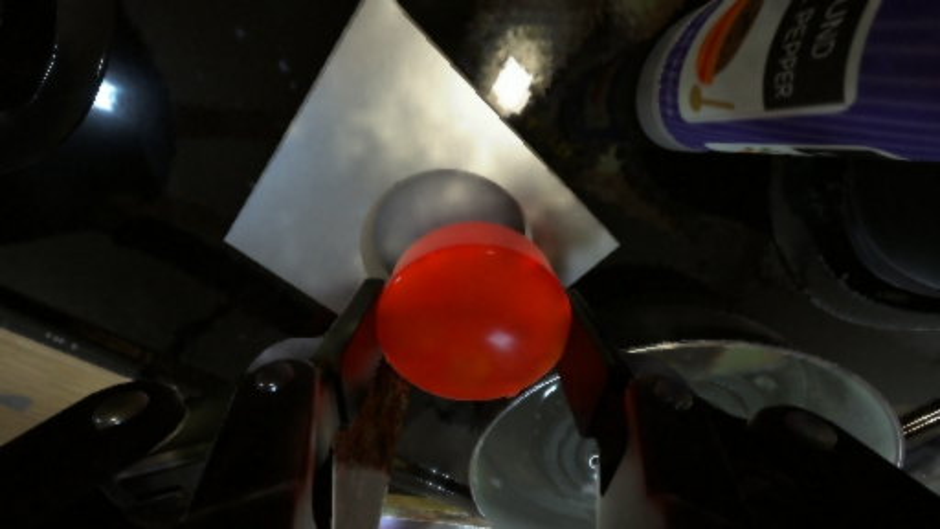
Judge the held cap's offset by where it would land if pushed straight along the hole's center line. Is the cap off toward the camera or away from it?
away
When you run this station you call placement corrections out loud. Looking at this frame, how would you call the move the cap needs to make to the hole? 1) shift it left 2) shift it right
1
